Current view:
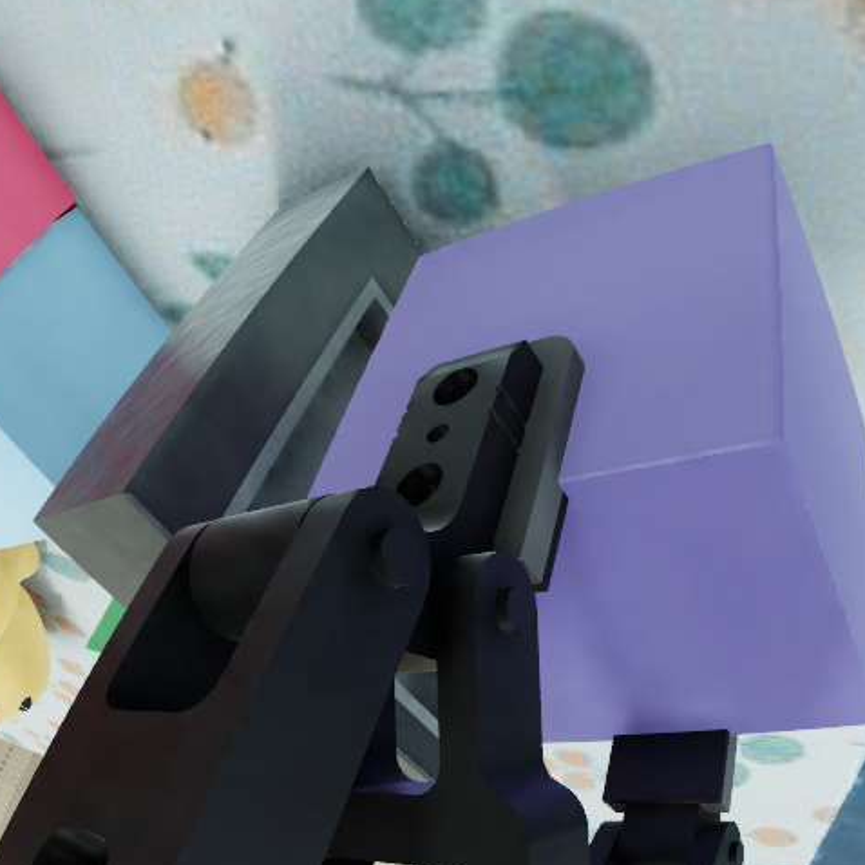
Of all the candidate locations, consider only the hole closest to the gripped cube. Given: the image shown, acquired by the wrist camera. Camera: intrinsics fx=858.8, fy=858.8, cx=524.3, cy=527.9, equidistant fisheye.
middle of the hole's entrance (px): [405, 508]
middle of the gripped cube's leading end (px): [467, 501]
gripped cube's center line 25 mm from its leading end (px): [583, 479]
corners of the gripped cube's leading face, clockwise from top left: [418, 255], [574, 482], [518, 745], [289, 534]
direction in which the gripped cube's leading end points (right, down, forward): [-0.86, 0.14, 0.48]
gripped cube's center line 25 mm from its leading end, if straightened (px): [583, 481]
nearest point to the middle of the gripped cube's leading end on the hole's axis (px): [509, 489]
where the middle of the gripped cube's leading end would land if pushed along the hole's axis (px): [359, 521]

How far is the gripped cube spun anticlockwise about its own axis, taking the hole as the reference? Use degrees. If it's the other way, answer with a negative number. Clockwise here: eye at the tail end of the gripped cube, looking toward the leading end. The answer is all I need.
+3.9

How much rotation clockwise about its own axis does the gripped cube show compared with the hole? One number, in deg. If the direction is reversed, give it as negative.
-3.9

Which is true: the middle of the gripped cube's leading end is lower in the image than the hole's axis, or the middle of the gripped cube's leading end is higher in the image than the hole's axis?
lower

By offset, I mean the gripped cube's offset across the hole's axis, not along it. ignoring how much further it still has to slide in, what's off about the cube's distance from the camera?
it's too close

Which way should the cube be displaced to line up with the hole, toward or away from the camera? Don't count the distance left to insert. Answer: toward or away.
away

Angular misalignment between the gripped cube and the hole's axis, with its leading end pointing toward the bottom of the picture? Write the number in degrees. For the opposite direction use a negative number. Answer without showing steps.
+0.6
